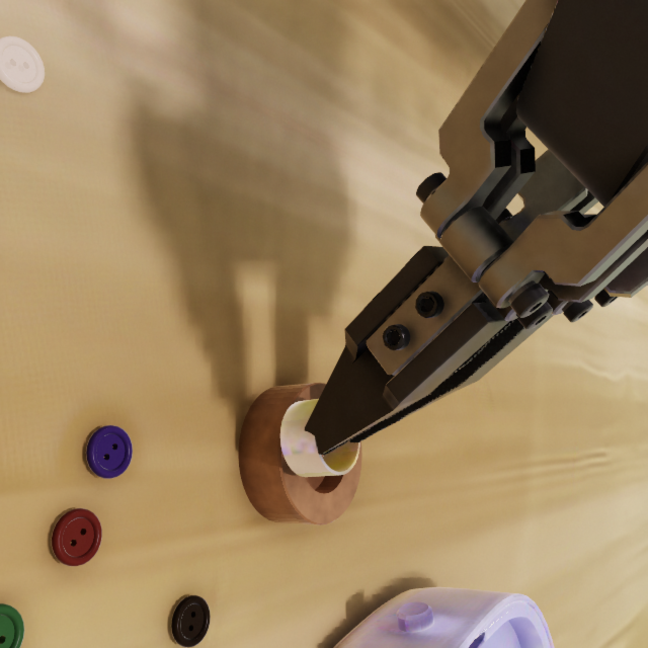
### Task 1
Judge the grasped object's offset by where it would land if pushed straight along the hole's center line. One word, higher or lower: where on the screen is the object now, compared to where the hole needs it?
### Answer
higher
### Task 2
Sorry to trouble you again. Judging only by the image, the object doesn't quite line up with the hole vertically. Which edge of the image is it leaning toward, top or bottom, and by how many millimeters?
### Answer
Top, 3.8 mm
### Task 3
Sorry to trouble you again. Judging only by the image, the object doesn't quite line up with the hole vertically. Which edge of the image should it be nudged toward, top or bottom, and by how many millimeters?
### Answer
Bottom, 3.8 mm
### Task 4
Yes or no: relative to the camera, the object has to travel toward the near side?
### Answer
No
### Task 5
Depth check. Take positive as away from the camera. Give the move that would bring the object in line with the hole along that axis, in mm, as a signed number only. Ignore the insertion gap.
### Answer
+13.5
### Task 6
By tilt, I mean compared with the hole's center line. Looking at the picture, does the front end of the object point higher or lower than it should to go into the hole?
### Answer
lower
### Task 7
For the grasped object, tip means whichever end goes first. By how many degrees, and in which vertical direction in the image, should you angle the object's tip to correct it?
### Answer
2.8° up
